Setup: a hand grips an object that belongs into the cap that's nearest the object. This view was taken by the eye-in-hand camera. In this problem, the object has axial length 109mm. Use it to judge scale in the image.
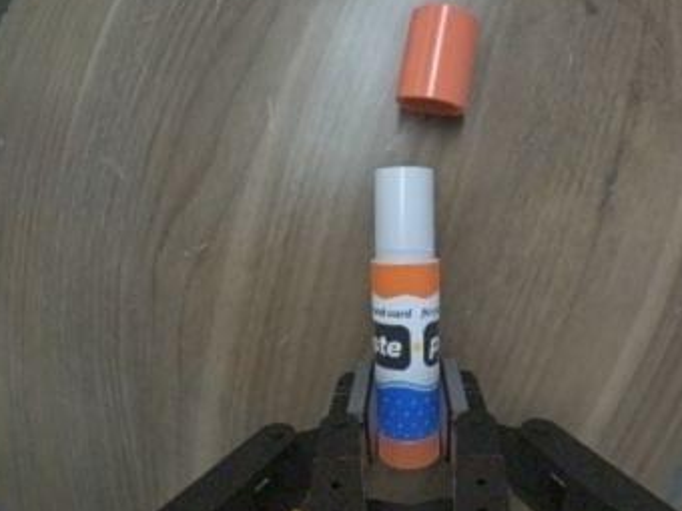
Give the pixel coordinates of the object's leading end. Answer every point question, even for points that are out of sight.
(403, 170)
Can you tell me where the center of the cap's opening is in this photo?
(429, 106)
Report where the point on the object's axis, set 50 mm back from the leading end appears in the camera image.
(405, 311)
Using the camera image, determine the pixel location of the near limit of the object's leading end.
(403, 166)
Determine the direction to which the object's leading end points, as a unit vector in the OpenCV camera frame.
[-0.01, -0.99, -0.17]
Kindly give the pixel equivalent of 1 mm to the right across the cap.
2.9
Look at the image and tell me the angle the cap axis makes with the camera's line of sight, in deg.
77°
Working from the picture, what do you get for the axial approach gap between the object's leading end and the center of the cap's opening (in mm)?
24.5 mm
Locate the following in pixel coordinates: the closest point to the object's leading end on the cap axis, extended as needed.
(418, 173)
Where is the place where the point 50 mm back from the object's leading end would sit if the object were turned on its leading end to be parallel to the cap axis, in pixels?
(383, 307)
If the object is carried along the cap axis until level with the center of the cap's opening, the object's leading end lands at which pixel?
(415, 104)
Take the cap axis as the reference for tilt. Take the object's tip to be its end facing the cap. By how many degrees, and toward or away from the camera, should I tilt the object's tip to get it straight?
4 degrees, toward the camera.
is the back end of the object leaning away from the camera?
no
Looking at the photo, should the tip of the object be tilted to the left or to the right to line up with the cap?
To the right.
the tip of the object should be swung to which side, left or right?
right
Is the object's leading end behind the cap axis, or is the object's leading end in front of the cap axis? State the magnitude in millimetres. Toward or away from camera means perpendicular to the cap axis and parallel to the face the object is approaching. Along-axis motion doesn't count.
Unclear from this view: probably between 8.0 mm in front and 6.0 mm behind. A closer look or another angle would help.
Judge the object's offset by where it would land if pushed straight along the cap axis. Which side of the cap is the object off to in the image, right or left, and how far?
Left, 5.3 mm
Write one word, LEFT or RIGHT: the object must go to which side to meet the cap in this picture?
RIGHT
